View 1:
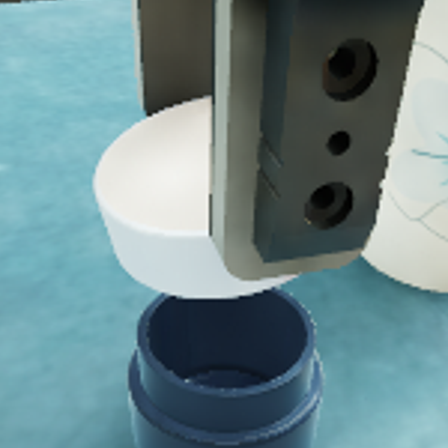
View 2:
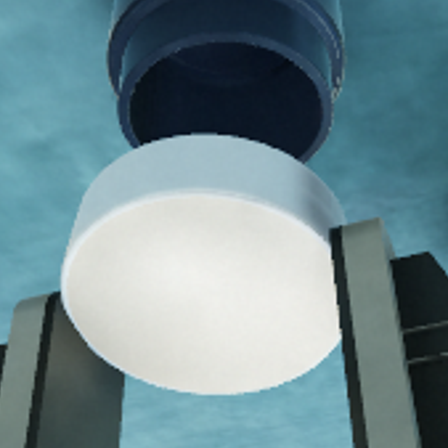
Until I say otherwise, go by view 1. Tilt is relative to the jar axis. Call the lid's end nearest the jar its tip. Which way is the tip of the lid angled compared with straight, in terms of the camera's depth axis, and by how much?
Away from the camera, 2.7°

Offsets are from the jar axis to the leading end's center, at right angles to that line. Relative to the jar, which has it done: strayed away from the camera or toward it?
toward

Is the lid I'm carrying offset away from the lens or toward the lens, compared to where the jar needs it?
It's offset toward the lens.

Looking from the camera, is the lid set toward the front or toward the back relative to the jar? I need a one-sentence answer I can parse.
It is set toward the front.

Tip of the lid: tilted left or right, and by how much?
Right by 10.5°

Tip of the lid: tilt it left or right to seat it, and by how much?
Left by 10.5°

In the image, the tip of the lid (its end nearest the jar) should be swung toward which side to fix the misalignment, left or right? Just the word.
left
